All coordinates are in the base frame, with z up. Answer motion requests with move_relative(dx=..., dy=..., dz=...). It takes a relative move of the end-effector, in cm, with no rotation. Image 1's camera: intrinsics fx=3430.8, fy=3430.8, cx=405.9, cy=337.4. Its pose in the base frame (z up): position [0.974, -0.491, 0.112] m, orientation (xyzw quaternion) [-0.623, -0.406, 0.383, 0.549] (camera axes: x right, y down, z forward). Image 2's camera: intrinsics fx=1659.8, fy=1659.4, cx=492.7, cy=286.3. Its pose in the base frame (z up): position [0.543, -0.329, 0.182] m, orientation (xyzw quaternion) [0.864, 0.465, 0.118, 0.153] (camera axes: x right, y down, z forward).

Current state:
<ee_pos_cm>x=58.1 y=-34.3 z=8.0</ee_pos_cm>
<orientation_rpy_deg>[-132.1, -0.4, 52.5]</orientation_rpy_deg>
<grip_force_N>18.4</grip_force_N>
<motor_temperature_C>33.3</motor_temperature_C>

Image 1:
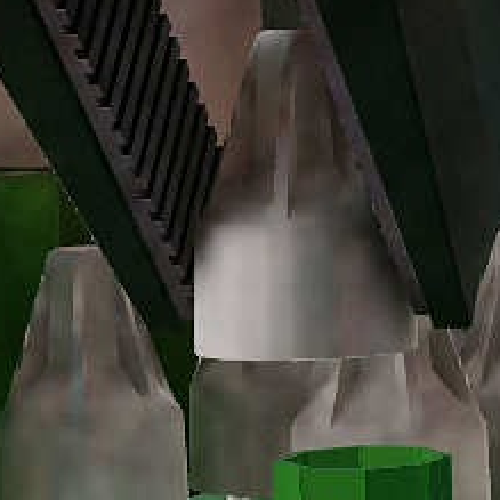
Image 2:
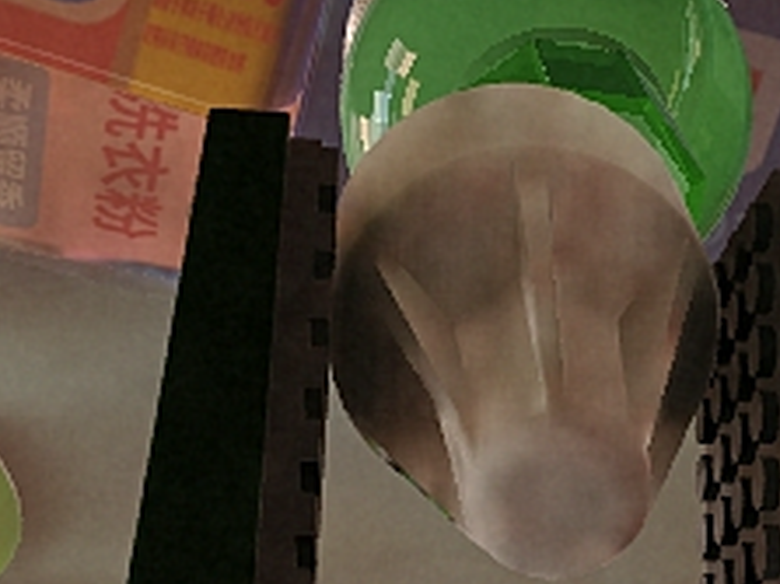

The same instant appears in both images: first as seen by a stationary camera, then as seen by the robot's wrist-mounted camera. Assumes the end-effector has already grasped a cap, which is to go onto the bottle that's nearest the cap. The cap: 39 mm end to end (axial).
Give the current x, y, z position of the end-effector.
x=58.1 y=-34.3 z=8.0
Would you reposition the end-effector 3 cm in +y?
move_relative(dx=0.0, dy=3.0, dz=0.0)
